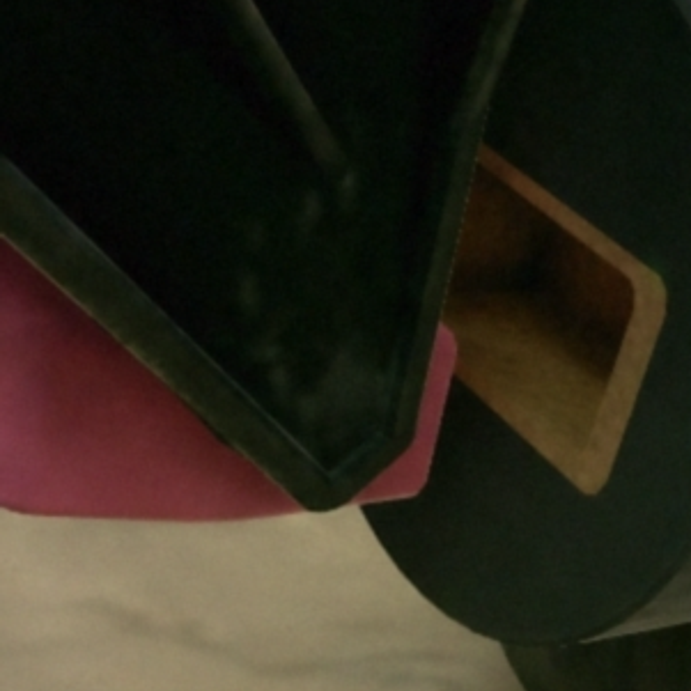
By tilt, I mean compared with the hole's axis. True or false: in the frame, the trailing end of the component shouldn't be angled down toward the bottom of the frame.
True
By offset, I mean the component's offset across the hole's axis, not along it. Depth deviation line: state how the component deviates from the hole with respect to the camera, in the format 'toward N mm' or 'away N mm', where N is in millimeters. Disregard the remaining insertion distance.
away 13.5 mm
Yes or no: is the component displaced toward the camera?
No
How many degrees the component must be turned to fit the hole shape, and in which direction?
1.7° clockwise
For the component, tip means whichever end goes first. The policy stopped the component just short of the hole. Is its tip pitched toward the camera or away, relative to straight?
Its tip is pitched toward the camera.
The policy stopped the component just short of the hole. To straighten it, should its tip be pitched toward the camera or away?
Its tip should be pitched away from the camera.
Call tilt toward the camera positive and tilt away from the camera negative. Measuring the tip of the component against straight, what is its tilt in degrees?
+1.7°
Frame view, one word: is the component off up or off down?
down
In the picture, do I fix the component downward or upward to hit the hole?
Fix it upward in the picture.
